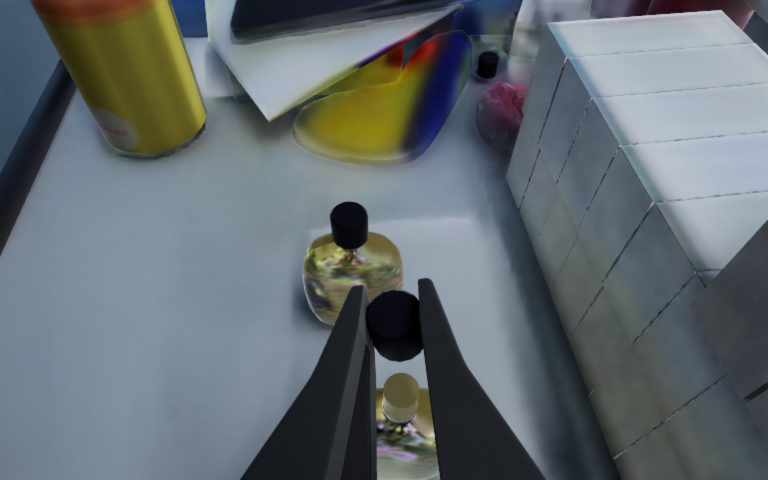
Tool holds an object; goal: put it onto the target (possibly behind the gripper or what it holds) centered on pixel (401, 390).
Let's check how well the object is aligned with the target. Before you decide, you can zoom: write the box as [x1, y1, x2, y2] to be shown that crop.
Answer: [360, 230, 530, 400]
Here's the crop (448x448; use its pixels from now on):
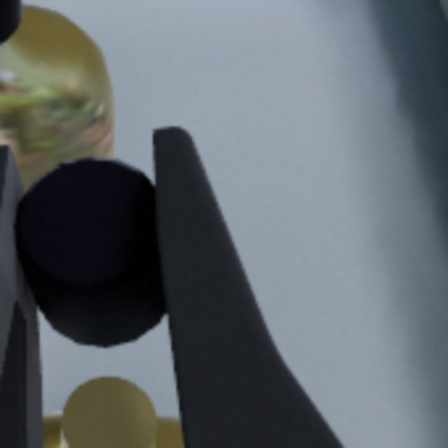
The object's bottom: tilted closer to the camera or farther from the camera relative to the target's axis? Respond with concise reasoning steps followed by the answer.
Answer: Bottom at (105,280)
10 mm back along its center line: (93,237)
If it were straight, that would be at (108,232)
The difference has a component of 5.2 px closer to the camera
At about 9.01 px/mm, that's 5.2 / 9.01 = 0.6 mm
Its top leans asin(0.6 / 10) = 3° that way, so its bottom points farther from the camera
Answer: farther
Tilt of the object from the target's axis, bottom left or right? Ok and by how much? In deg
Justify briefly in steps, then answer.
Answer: Bottom at (105,280)
10 mm back along its center line: (93,237)
If it were straight, that would be at (108,232)
The difference has a component of 14.5 px left
At about 10.19 px/mm, that's 14.5 / 10.19 = 1.4 mm
Its top leans asin(1.4 / 10) = 8° that way, so its bottom points right
Answer: 8° right
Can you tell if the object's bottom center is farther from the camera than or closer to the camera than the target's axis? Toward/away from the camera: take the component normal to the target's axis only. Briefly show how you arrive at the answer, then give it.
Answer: Bottom at (105,280), target at (109,421)
Gap along the axis ≈ 29.5 mm
Pushed straight on, it lands at (99,393)
Its miss has a component of 27.5 px farther from the camera
Scale that way ≈ 7.99 px/mm
Offset = 27.5 / 7.99 = 3.4 mm
Answer: farther
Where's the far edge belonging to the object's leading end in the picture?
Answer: (109,214)
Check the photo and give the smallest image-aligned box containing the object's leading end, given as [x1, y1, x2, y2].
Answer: [33, 214, 178, 349]
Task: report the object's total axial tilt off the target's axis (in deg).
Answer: 9
